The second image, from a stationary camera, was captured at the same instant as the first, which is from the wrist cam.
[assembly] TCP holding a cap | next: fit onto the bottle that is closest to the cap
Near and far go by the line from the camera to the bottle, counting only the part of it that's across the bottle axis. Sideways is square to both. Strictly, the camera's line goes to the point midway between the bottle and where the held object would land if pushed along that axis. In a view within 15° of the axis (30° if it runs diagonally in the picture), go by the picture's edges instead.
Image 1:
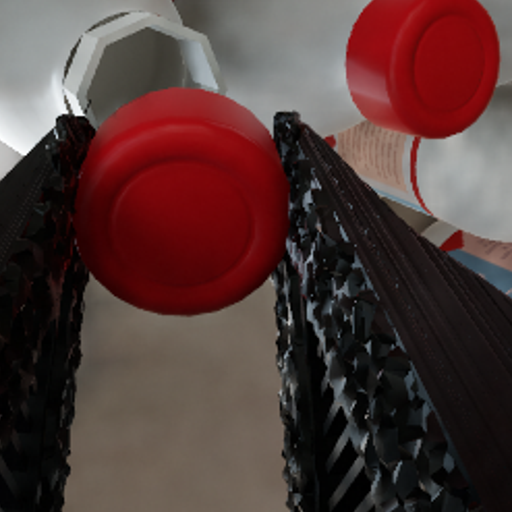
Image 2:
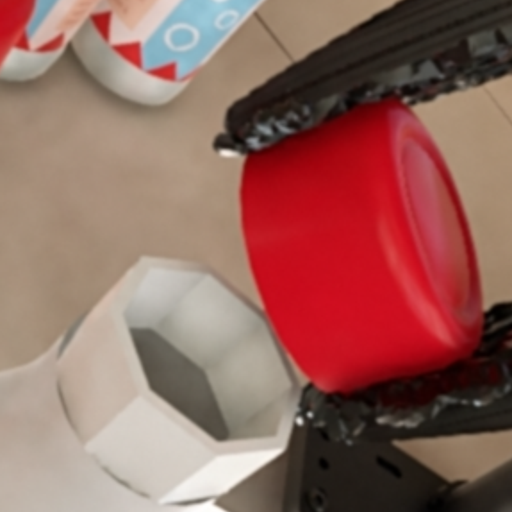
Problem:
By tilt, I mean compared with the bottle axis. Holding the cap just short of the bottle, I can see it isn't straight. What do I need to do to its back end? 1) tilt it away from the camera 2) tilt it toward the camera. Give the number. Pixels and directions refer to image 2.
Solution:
2

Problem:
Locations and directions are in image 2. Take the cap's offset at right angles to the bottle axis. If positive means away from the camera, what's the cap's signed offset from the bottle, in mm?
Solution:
+13 mm

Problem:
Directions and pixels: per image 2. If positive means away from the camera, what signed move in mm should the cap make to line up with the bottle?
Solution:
-13 mm

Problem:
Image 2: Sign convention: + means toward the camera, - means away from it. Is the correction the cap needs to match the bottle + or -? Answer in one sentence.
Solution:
The correction is +.

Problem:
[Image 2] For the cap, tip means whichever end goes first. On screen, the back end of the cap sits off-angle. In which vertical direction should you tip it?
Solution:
Up
